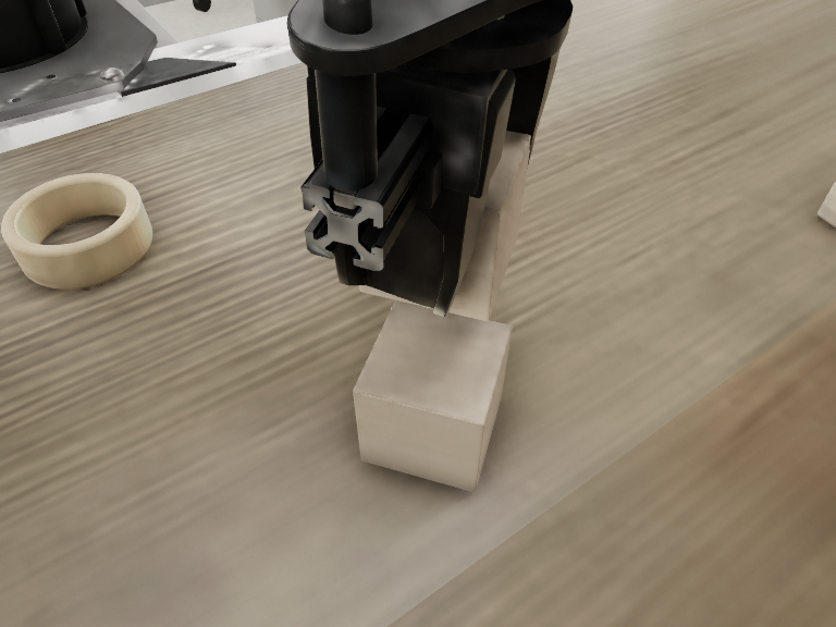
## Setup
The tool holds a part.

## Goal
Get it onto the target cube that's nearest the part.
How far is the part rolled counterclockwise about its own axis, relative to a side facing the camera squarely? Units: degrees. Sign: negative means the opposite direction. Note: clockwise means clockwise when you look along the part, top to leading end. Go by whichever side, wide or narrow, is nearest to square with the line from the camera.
-15.4
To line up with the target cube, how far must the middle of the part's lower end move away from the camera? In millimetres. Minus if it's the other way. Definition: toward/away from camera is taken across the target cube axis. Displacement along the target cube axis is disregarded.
-17.3
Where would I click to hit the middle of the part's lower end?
(441, 264)
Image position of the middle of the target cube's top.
(436, 356)
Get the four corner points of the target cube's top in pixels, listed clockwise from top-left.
(395, 297), (513, 324), (484, 425), (351, 391)
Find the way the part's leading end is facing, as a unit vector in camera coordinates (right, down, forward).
[0.00, 0.69, 0.72]
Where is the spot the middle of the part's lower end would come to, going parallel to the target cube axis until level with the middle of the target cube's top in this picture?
(440, 300)
